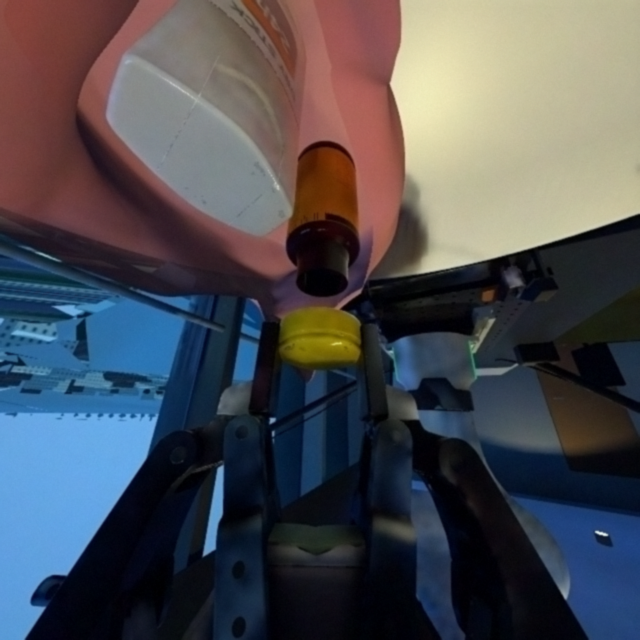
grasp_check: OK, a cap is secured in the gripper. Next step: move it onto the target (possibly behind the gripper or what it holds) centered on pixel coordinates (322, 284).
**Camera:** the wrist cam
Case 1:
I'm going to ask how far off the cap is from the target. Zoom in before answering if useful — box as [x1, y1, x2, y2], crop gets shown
[220, 200, 440, 420]
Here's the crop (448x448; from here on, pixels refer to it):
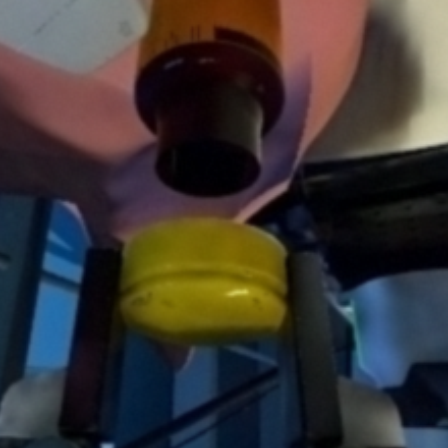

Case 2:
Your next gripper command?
Swing the cap's tail end 7 degrees farther from the camera, pivoting on its leading end. Move the cap 0.0118 m farther from the camera. Then guide it straight on.

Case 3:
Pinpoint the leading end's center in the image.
(204, 264)

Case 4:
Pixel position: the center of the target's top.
(207, 171)

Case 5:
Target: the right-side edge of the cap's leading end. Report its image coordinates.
(286, 266)

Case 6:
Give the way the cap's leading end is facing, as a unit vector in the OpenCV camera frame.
[0.03, -0.86, 0.51]

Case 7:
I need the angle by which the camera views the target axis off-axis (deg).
57

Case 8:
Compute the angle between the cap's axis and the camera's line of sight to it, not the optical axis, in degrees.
62

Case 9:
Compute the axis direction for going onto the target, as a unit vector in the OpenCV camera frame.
[0.02, -0.92, 0.40]

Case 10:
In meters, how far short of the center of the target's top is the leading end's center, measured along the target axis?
0.0342 m

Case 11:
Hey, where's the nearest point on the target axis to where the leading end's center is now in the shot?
(205, 279)

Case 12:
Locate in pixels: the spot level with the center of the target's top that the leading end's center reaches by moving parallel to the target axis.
(207, 148)
